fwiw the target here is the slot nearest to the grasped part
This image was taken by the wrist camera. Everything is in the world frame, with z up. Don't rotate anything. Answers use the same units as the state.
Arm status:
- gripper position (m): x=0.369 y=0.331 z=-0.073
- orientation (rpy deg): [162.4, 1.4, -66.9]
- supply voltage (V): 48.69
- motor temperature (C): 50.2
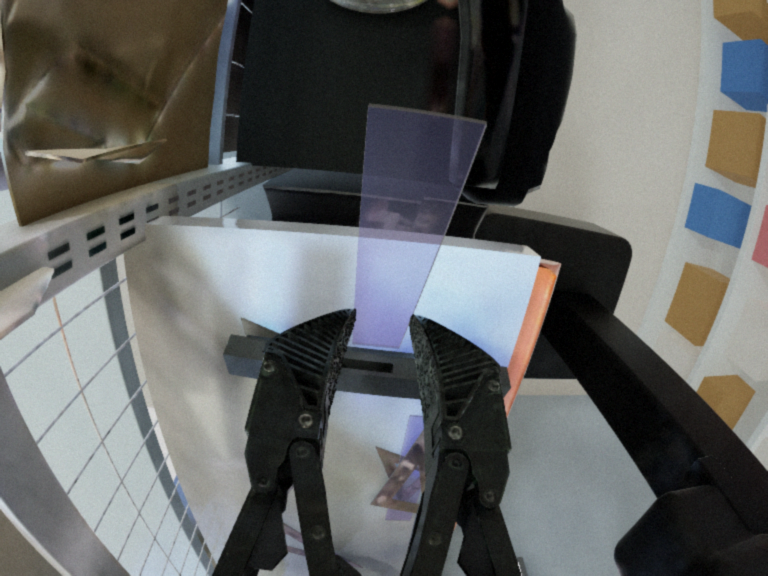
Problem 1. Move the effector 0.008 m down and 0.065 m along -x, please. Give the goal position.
x=0.304 y=0.331 z=-0.081
